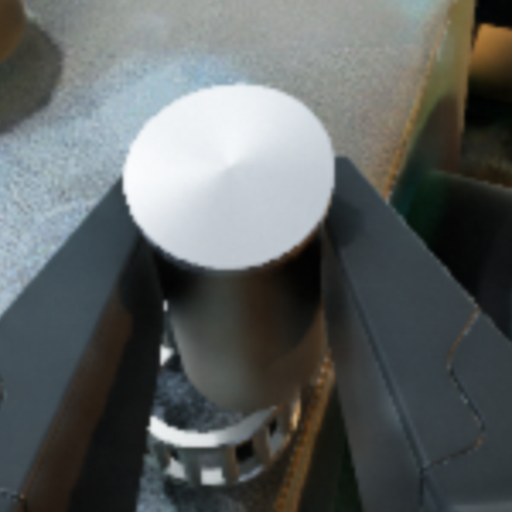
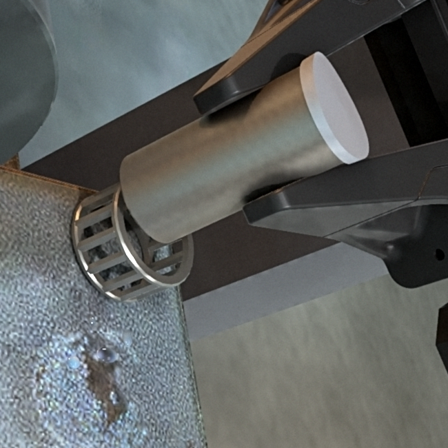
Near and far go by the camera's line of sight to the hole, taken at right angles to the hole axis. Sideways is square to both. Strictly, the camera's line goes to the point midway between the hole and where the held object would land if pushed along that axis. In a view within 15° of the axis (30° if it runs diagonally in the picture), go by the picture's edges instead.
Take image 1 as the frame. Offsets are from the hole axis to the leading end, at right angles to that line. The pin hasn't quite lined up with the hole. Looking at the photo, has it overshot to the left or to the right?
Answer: It has overshot to the right.
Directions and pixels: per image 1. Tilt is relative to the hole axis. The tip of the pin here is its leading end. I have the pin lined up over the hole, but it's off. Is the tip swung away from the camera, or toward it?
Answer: Away from the camera.
